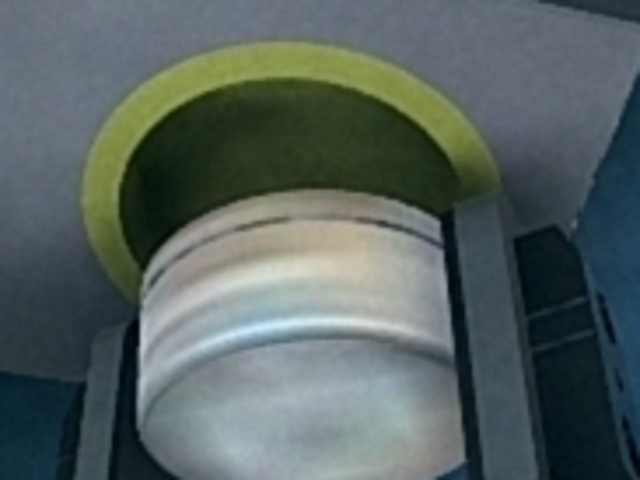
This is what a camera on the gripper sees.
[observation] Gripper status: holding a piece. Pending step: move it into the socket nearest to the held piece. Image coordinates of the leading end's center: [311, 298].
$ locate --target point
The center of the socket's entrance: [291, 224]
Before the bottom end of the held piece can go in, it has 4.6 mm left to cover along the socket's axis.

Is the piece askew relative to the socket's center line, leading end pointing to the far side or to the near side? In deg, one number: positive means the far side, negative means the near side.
-10
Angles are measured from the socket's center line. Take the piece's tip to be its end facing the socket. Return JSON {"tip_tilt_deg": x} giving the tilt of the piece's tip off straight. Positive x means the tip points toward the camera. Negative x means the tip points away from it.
{"tip_tilt_deg": 10}
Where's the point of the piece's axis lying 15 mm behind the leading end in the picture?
[316, 407]
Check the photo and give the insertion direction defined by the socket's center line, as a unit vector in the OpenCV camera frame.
[0.01, -0.73, 0.68]
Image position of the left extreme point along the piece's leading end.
[142, 298]
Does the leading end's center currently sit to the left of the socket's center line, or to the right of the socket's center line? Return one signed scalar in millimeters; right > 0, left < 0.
3.1
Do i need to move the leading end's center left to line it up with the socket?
Yes
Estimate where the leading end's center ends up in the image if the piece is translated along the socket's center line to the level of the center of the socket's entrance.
[313, 272]
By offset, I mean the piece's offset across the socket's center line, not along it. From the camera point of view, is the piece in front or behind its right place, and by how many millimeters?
Behind, 7.6 mm
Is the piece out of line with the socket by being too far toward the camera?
No
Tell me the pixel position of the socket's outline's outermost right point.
[464, 240]
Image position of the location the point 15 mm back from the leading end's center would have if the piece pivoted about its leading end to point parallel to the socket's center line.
[304, 394]
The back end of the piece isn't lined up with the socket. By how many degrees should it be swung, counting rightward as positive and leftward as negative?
-6°
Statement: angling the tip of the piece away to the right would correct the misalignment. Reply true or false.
true
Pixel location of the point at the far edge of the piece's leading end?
[299, 384]
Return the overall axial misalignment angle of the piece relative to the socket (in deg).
11°
